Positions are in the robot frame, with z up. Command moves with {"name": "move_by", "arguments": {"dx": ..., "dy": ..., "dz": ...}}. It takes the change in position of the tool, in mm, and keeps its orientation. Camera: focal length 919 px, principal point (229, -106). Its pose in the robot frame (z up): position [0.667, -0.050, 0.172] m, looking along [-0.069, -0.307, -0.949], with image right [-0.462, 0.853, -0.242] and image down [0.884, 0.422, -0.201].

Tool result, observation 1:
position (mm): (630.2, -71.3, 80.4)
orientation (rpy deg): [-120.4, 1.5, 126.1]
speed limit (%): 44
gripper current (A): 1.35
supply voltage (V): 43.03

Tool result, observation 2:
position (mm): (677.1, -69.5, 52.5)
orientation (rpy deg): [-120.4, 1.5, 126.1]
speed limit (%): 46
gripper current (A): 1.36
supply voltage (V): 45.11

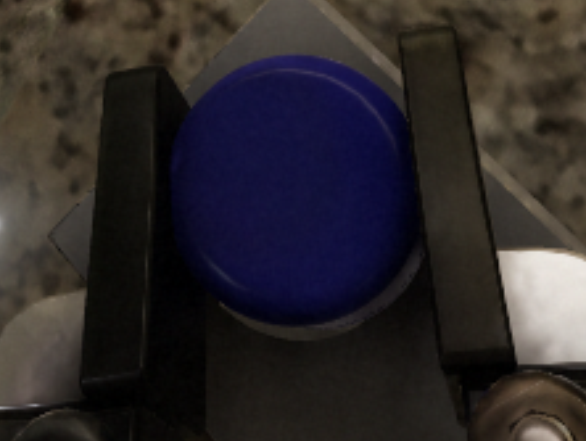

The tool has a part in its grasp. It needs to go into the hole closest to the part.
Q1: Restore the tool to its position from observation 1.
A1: {"name": "move_by", "arguments": {"dx": -46.9, "dy": -1.8, "dz": 27.9}}
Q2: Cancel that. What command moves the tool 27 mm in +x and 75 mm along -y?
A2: {"name": "move_by", "arguments": {"dx": 27.0, "dy": -75.0, "dz": 0.0}}
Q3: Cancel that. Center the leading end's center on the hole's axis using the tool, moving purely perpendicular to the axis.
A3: {"name": "move_by", "arguments": {"dx": 4.0, "dy": -2.7, "dz": 0.0}}
